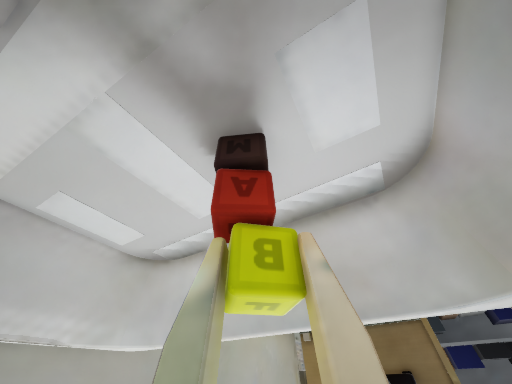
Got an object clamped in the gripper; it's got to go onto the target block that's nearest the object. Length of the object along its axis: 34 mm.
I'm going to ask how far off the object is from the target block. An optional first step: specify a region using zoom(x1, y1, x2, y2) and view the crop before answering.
zoom(160, 190, 320, 350)
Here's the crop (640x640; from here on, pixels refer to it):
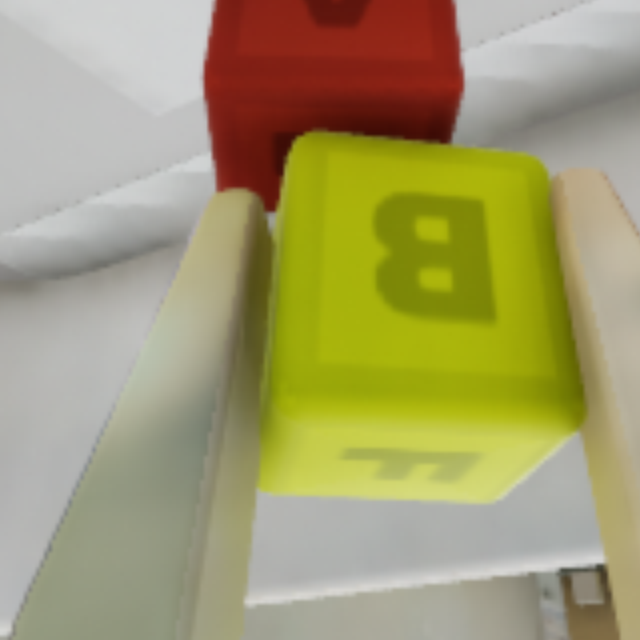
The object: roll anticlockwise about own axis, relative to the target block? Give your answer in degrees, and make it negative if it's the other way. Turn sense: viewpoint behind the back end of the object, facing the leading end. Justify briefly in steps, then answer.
Across its leading end, its midline runs from (284, 189) to (508, 210)
Matched to the target block, that would run from (283, 196) to (511, 204)
So it's rolled about 6° clockwise
Answer: -6
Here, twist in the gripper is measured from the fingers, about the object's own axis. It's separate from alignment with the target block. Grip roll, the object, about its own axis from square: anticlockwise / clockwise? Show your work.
Across its leading end, its midline runs from (284, 189) to (508, 210)
Square in the fingers, that would run from (285, 205) to (514, 194)
So it's rolled about 16° clockwise
Answer: Clockwise
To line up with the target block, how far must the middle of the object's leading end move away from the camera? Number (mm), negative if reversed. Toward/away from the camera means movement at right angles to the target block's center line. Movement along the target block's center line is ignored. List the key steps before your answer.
Leading end at (398, 200), target block at (331, 161)
Gap along the axis ≈ 2.7 mm
Pushed straight on, it lands at (398, 183)
Its miss has a component of 23.8 px further from the camera
Scale that way ≈ 3.76 px/mm
Offset = 23.8 / 3.76 = 6.3 mm
Answer: -6.3
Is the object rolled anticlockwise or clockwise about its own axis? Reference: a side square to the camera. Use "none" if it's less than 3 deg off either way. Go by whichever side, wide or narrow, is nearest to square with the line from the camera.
Clockwise
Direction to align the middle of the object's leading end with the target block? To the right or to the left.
Left
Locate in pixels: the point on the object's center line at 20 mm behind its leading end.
(402, 340)
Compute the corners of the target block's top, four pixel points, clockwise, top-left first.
(205, 87), (462, 94), (430, 220), (221, 217)
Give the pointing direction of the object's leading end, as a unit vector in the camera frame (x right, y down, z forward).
[-0.01, -0.72, 0.70]
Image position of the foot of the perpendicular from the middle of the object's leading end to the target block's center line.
(330, 178)
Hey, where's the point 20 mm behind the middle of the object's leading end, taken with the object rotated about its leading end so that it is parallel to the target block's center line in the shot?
(405, 341)
